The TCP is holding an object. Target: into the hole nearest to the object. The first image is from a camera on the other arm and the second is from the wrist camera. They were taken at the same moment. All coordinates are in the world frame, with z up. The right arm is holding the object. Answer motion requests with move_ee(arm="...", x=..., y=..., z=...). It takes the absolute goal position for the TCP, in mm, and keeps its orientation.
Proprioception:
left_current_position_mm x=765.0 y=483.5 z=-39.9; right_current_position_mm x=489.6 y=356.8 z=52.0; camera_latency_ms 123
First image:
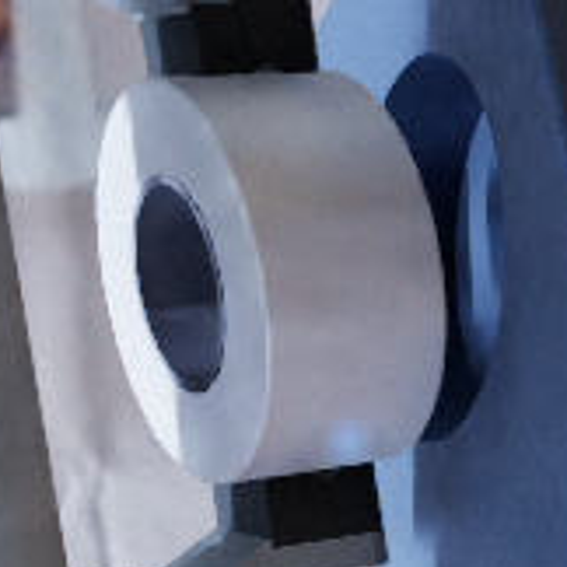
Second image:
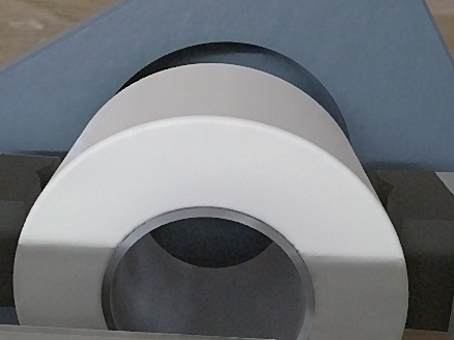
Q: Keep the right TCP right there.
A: move_ee(arm="right", x=489.6, y=356.8, z=52.0)
